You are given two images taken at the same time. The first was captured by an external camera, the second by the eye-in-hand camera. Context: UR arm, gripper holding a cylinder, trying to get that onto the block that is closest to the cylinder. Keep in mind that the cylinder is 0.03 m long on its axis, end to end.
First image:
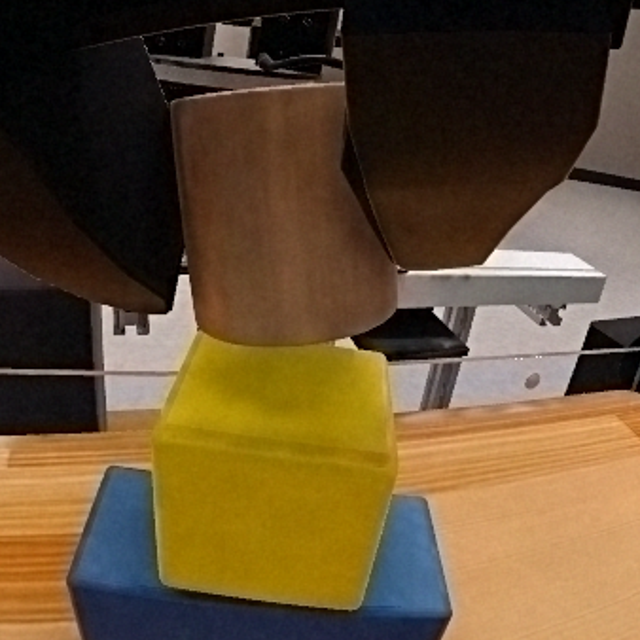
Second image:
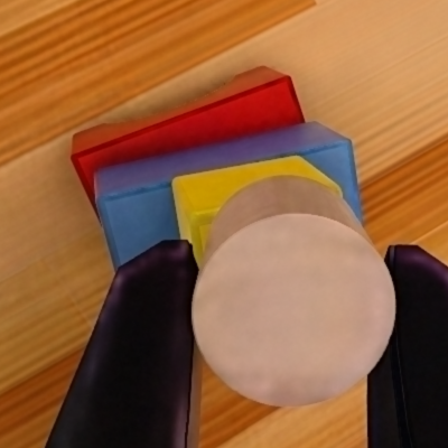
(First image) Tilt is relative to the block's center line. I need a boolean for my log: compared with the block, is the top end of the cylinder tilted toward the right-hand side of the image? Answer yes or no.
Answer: no
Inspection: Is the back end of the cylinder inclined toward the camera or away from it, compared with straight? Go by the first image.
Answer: The back end is inclined 6° away from the camera.
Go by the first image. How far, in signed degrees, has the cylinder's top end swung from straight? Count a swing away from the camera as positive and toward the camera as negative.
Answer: +6°
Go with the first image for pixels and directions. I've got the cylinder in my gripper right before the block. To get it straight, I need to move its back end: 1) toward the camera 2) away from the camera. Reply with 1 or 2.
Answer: 1
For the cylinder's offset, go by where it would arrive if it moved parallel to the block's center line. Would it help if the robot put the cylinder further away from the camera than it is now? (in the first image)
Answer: No
